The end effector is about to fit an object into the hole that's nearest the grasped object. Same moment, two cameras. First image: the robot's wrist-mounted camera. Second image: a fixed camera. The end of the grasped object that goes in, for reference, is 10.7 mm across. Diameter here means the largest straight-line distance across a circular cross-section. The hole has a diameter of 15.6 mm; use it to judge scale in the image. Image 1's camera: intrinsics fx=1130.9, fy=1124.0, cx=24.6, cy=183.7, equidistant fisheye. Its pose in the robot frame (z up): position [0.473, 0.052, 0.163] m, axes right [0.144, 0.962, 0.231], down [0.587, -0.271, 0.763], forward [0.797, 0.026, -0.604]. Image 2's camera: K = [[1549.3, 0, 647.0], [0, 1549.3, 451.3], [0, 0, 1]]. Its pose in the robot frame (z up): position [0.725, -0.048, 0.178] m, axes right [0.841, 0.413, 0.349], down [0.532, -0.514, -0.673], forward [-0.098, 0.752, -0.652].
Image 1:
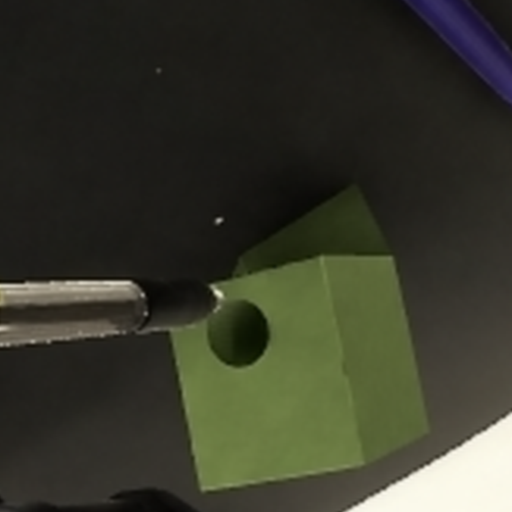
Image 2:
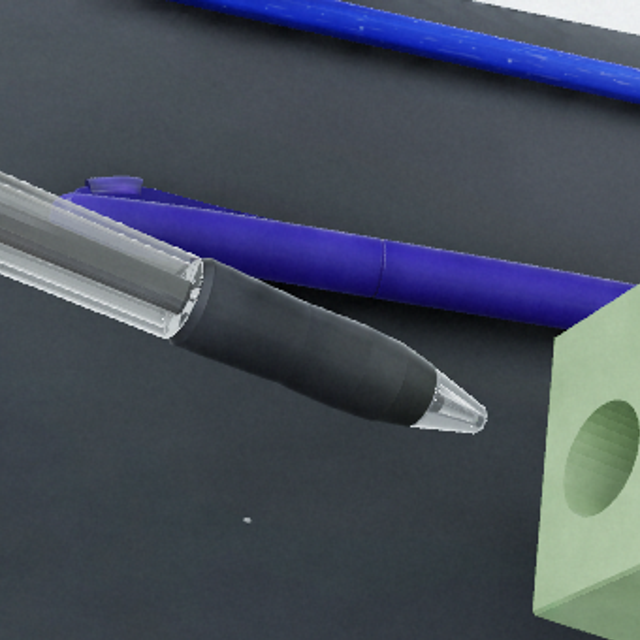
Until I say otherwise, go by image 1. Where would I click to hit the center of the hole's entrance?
(238, 333)
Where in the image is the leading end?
(217, 299)
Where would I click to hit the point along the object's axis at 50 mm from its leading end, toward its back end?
(96, 308)
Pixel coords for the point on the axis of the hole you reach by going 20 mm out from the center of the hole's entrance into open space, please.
(198, 338)
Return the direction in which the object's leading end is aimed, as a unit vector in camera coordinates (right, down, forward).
[0.58, 0.06, 0.82]
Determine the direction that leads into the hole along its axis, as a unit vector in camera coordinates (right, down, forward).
[0.59, 0.06, 0.81]
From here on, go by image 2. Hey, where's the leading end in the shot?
(479, 420)
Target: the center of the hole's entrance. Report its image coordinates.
(600, 458)
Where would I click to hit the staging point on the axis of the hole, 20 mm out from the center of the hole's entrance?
(468, 404)
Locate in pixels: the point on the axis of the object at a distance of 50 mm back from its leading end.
(97, 261)
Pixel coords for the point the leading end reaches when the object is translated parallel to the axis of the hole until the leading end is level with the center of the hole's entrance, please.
(566, 455)
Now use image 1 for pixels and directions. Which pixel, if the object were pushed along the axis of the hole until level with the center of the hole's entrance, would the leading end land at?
(243, 298)
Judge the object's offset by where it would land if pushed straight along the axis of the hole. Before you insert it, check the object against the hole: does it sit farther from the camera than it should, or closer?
Closer
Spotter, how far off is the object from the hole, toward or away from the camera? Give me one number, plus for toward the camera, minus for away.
+2.2 mm
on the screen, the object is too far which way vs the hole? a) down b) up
b
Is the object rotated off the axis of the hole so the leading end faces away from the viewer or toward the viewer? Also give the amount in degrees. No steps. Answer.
Away, 1°
